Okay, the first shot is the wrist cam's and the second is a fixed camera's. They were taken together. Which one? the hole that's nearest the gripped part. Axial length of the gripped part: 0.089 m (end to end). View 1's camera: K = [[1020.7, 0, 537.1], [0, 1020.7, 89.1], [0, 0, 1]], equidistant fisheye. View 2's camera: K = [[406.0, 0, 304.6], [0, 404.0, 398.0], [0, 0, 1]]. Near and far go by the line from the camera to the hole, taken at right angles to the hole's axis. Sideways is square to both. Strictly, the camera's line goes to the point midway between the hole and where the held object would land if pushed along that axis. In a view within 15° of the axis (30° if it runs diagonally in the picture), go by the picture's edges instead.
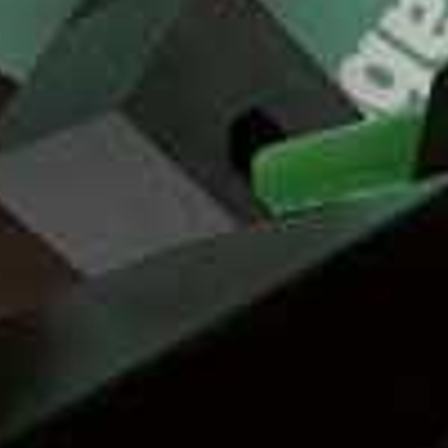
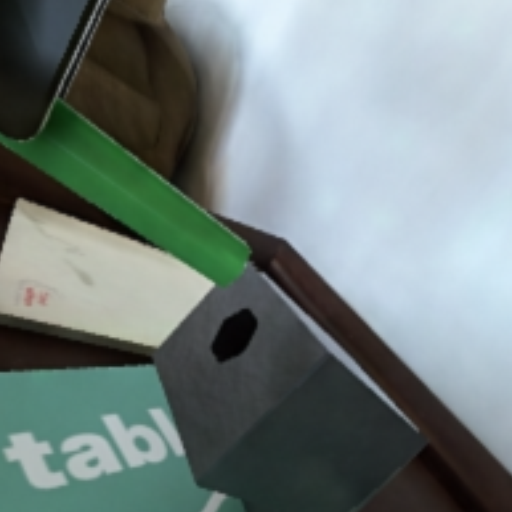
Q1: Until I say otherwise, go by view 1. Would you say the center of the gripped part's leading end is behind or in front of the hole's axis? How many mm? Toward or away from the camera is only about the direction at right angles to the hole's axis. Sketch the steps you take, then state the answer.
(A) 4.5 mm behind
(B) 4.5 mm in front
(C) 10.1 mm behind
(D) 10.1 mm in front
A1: View 1: leading end at [271, 179], hole at [258, 149]
View 2: leading end at [234, 265], hole at [233, 335]
Let g be the gap along the axis, d the offset away from view 1's camera, and s the offset downward in view 1
s ≈ 4.4 mm
In view 1 it looks 0.5 mm out along the axis: 0.69 g + 0.73 d - 0.02 s = 0.5
In view 2 it looks -9.6 mm across the axis (down is positive): 0.6 d - 0.8 s = -9.6
Solving: g = 11.6 mm, d = -10.1 mm
=> D
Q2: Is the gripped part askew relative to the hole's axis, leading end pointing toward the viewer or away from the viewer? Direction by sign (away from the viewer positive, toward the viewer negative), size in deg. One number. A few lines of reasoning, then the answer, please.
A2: If it were straight, the gripped part would be seen about 44° from end-on
It's seen about 53° from end-on
Its tail end leans 53 - 44 = 9° away from the viewer, so its leading end points toward the viewer
=> -9
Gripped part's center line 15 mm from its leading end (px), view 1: [365, 156]
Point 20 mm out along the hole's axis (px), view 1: [359, 121]
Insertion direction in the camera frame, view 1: [-0.83, 0.22, 0.51]
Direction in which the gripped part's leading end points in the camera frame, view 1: [-0.90, 0.23, 0.36]
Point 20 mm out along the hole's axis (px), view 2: [148, 273]
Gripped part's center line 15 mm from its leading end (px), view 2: [152, 207]
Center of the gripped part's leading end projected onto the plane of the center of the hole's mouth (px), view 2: [276, 303]
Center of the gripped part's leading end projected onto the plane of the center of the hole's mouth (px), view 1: [216, 193]
